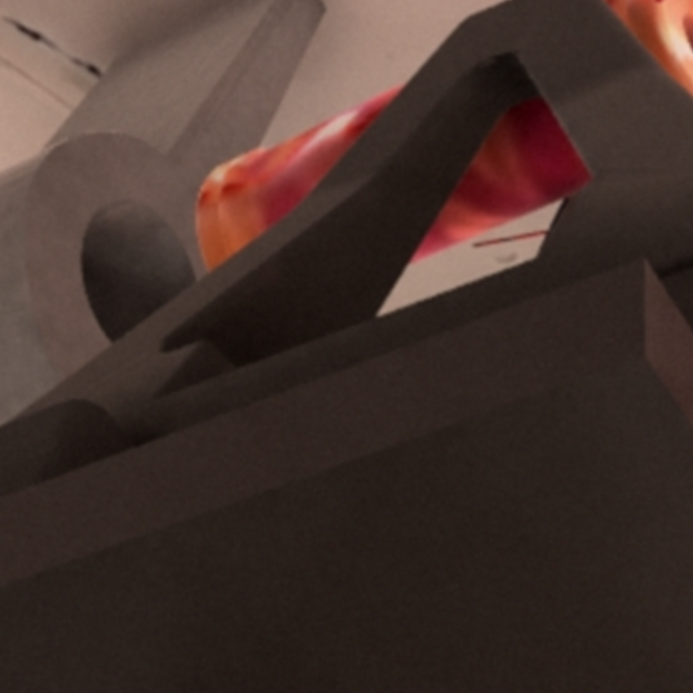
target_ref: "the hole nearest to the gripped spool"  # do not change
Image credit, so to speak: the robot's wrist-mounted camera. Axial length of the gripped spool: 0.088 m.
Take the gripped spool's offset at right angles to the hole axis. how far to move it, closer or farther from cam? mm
farther, 3.8 mm
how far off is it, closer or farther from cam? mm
closer, 3.8 mm
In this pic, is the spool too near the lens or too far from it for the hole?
Too near
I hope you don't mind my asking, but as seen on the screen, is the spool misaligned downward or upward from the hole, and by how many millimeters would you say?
Downward, 0.8 mm
